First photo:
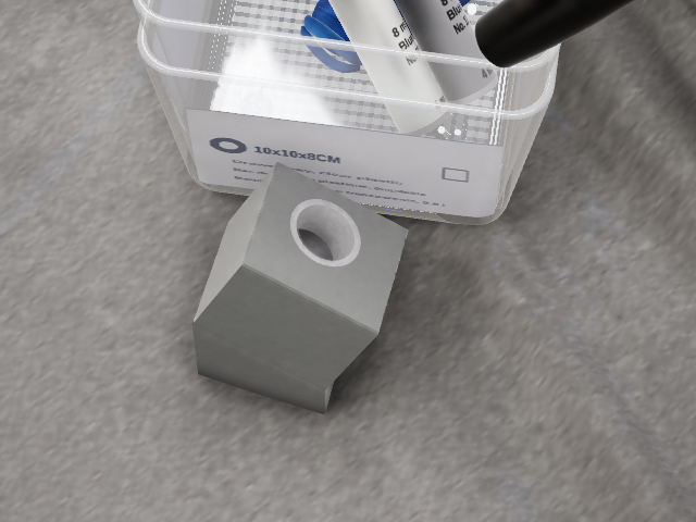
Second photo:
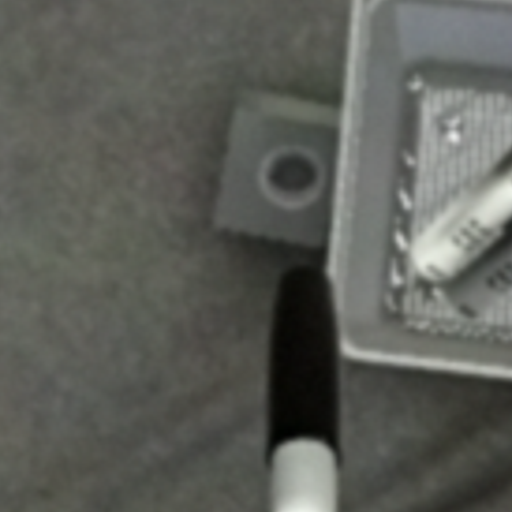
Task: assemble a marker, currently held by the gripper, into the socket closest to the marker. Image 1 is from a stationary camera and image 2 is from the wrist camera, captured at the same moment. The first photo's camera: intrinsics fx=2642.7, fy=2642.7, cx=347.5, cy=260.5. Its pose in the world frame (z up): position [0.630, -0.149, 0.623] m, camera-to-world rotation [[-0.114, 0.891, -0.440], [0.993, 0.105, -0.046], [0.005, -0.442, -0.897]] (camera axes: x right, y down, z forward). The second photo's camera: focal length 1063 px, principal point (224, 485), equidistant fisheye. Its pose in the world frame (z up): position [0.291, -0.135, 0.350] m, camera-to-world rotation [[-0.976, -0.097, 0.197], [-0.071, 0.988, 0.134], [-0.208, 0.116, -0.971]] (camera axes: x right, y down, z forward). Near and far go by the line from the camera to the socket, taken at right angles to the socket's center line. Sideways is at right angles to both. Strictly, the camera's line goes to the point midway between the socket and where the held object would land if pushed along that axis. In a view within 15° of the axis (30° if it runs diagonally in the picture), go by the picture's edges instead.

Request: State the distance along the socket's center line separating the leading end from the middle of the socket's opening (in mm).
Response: 80.6 mm
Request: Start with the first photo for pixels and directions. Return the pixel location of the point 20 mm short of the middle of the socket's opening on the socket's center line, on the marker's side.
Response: (361, 190)
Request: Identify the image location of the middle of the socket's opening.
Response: (325, 232)
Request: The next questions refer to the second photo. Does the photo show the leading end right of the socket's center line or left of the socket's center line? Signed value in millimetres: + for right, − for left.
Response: 2.9
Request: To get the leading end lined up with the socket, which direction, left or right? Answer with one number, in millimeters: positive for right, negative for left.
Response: -2.9
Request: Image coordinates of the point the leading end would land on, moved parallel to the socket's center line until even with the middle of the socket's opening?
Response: (302, 184)
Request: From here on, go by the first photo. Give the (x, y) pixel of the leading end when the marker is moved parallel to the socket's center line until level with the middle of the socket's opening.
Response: (334, 225)
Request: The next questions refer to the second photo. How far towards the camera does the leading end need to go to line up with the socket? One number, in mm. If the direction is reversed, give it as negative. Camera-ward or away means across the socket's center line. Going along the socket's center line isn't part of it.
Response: 2.3
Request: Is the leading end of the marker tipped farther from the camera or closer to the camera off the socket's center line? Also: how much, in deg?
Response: Closer, 18°
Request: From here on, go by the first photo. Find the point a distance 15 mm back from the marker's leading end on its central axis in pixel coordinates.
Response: (541, 14)
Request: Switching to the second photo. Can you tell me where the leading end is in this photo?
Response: (304, 284)
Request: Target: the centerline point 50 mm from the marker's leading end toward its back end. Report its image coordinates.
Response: (303, 453)
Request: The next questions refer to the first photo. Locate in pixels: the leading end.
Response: (491, 43)
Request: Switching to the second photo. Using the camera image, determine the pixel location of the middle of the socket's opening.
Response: (292, 177)
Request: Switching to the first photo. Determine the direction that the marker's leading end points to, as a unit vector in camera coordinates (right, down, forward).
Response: [-0.69, 0.38, 0.62]
